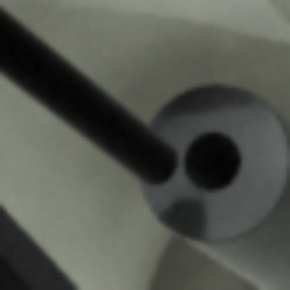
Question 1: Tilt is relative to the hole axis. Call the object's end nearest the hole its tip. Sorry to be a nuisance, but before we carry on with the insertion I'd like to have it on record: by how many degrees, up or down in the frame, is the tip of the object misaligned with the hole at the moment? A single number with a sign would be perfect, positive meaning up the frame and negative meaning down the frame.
-4°
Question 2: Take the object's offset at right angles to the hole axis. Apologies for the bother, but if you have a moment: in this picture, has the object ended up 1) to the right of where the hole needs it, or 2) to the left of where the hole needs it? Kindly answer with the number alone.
2
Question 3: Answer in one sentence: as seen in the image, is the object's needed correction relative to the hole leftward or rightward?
Its needed correction is rightward.
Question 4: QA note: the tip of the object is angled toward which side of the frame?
Right
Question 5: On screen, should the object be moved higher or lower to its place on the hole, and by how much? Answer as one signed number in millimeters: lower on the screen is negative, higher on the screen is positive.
+2.5 mm
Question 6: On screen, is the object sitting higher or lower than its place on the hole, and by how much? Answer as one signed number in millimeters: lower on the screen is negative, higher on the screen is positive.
-2.5 mm
